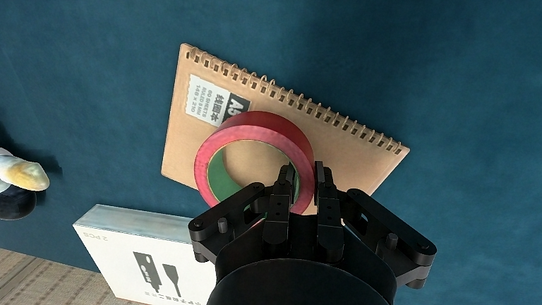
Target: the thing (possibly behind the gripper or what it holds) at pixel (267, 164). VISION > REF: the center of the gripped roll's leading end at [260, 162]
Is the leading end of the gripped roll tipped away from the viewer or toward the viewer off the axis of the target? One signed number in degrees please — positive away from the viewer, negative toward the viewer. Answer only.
3
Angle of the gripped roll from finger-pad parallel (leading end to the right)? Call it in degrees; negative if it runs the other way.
0
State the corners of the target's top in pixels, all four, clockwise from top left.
[180, 40], [415, 149], [326, 246], [158, 175]
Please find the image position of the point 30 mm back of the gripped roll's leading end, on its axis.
[253, 179]
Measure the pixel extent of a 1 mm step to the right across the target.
1.0
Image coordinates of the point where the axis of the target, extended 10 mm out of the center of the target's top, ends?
[266, 169]
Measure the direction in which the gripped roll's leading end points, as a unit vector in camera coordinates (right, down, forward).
[0.15, -0.46, 0.88]
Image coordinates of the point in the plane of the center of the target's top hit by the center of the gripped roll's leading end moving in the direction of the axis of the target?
[261, 159]
